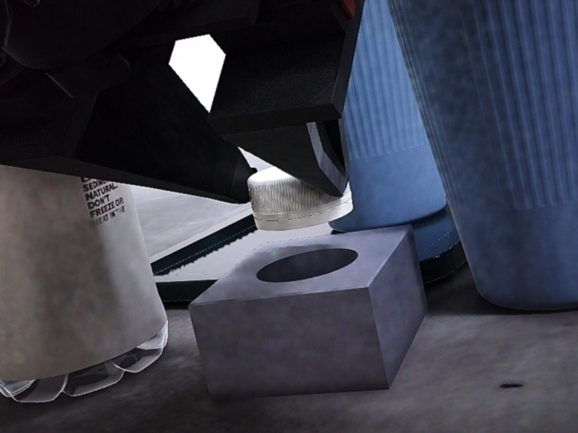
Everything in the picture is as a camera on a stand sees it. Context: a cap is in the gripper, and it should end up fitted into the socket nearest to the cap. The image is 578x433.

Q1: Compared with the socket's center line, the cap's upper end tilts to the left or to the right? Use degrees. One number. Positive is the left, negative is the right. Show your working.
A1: Lower end at (304, 216)
10 mm back along its center line: (298, 185)
If it were straight, that would be at (297, 185)
The difference has a component of 0.6 px to the right
At about 3.32 px/mm, that's 0.6 / 3.32 = 0.2 mm
Its upper end leans asin(0.2 / 10) = 1° that way, so its lower end points to the left
Answer: -1
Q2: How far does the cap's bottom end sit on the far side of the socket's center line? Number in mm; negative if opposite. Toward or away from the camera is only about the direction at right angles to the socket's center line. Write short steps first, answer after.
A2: Lower end at (304, 216), socket at (306, 264)
Gap along the axis ≈ 13.9 mm
Pushed straight in, it lands at (313, 260)
Its miss has a component of 2.9 px further from the camera
Scale that way ≈ 0.82 px/mm
Offset = 2.9 / 0.82 = 3.5 mm
Answer: +3.5
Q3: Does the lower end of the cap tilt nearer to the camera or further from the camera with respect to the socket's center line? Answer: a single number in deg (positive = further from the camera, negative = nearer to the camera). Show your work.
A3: If it were straight, the cap would be seen about 78° from end-on
It's seen about 78° from end-on
Its upper end leans 78 - 78 = 0°
Answer: 0
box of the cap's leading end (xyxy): [256, 203, 353, 231]
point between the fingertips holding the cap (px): (297, 193)
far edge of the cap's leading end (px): (302, 207)
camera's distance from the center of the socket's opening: 26.8 cm
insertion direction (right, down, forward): [0.21, 0.96, 0.20]
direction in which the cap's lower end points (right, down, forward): [0.19, 0.96, 0.21]
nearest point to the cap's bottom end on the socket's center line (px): (297, 220)
